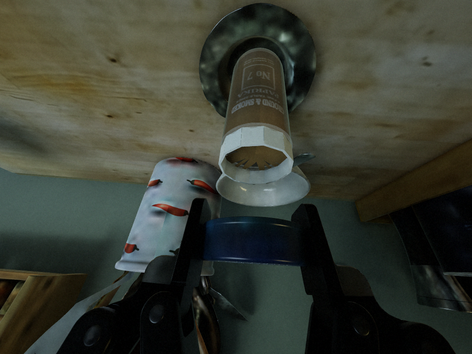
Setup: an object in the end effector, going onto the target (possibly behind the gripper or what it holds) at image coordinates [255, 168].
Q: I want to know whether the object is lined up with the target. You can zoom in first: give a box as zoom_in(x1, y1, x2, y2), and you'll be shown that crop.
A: zoom_in(160, 140, 340, 320)
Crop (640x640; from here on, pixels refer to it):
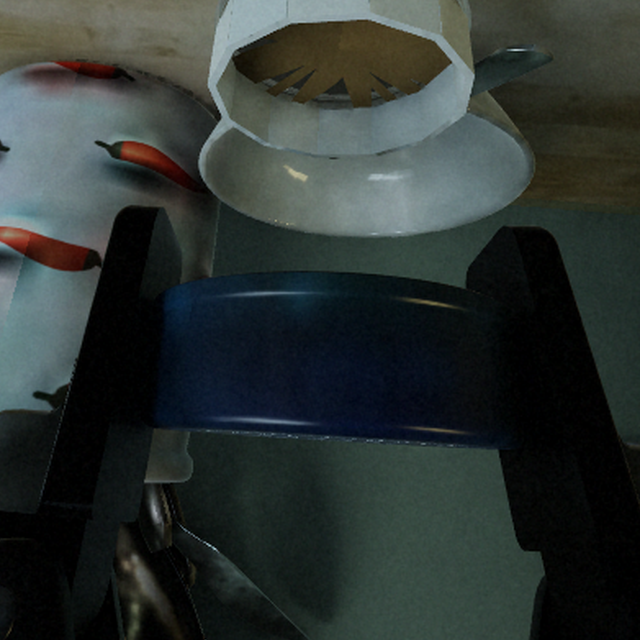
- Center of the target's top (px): (337, 99)
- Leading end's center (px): (326, 317)
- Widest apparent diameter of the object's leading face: 357 px
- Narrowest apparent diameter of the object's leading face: 73 px
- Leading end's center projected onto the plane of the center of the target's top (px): (331, 112)
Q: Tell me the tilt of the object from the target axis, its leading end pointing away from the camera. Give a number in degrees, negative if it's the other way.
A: -1
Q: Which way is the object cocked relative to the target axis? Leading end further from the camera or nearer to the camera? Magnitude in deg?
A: Nearer, 1 degree
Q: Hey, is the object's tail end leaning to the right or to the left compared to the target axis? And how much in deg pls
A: Right, 1 degree
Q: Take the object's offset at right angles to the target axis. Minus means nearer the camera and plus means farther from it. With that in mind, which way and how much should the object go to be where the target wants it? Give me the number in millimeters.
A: -4 mm
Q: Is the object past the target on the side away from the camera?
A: Yes
